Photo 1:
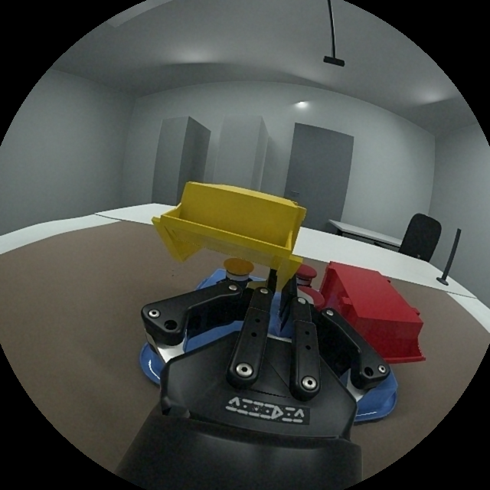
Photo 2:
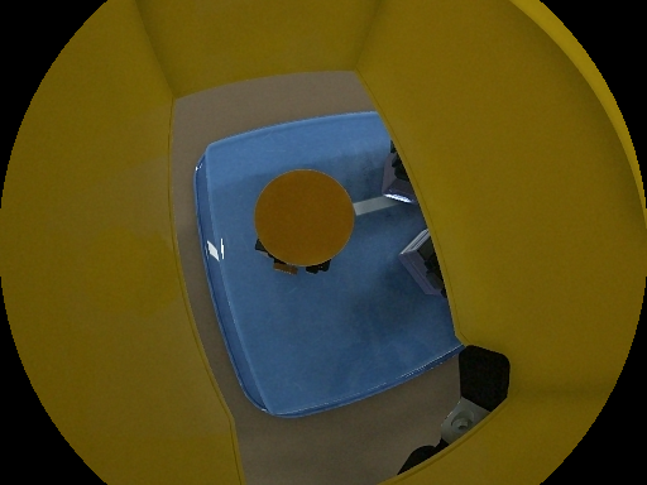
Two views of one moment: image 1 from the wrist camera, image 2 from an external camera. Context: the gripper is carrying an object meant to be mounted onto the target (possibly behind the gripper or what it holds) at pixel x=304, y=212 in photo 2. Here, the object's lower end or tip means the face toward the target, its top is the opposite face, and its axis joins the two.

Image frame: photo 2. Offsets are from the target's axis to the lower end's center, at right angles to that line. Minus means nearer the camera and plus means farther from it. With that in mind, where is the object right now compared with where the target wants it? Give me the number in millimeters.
+6 mm
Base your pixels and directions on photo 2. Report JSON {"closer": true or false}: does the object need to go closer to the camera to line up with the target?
{"closer": true}
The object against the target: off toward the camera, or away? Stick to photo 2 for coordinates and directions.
away
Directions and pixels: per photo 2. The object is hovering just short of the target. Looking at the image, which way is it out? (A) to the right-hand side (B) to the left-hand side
B
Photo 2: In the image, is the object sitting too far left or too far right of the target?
Left
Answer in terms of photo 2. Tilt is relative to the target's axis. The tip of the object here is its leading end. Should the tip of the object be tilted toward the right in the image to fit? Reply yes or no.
yes
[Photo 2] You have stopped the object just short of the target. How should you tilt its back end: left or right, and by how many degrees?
Left, 4°
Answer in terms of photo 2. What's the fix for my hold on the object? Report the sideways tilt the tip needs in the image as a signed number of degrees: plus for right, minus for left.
4°
